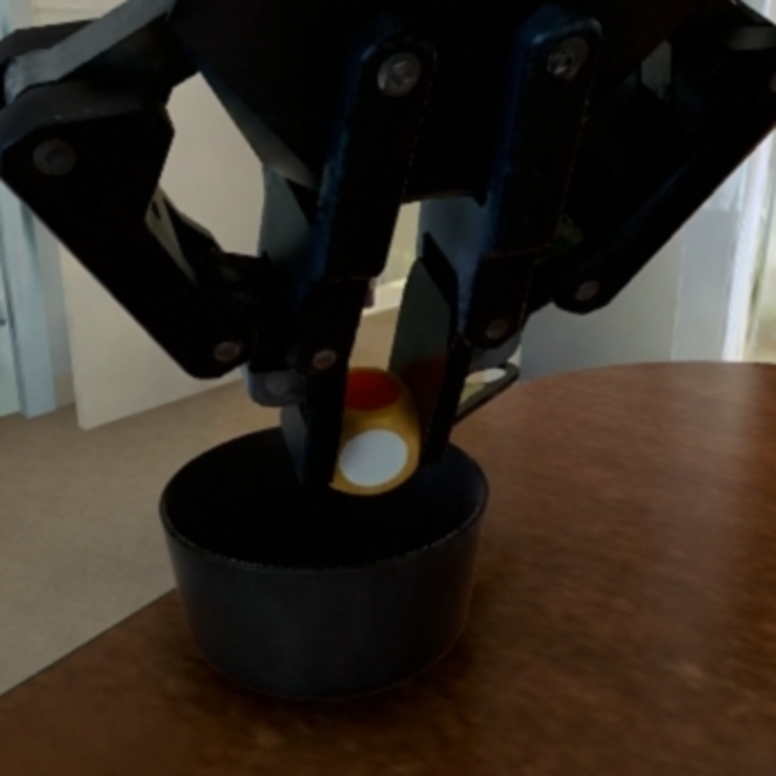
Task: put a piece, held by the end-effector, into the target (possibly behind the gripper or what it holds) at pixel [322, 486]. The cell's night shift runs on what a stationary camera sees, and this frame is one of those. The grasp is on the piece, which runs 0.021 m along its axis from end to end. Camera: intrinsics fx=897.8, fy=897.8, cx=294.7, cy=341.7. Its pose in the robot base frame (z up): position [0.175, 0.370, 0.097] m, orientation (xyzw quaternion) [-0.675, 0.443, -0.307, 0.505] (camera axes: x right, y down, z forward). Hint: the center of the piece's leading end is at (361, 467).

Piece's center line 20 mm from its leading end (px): (364, 395)
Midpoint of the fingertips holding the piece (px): (360, 443)
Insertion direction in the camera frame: [0.03, 0.95, 0.30]
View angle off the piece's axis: 51°
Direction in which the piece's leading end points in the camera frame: [0.01, 0.85, 0.52]
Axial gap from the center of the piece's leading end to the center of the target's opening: 14 mm
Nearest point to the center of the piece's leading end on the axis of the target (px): (321, 435)
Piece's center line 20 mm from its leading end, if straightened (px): (360, 385)
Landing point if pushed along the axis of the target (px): (362, 522)
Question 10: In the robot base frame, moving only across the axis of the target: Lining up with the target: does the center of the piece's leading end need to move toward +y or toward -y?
+y
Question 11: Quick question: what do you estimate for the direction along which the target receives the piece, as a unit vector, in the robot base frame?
[0.00, 0.00, -1.00]
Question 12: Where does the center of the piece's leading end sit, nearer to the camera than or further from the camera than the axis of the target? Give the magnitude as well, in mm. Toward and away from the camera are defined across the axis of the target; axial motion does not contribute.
Nearer, 19 mm
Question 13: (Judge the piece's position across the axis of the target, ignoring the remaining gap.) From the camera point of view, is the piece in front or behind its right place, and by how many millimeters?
In front, 19 mm
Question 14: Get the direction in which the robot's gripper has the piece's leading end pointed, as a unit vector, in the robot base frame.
[0.21, 0.12, -0.97]
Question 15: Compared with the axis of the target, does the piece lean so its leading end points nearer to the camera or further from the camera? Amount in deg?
Further, 14°
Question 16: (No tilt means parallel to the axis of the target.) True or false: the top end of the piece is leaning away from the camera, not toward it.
False
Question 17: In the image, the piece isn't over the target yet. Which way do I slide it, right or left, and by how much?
Left, 10 mm
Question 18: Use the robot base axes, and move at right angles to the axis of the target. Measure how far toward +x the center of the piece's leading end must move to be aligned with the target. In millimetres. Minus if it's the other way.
+13
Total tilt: 14°
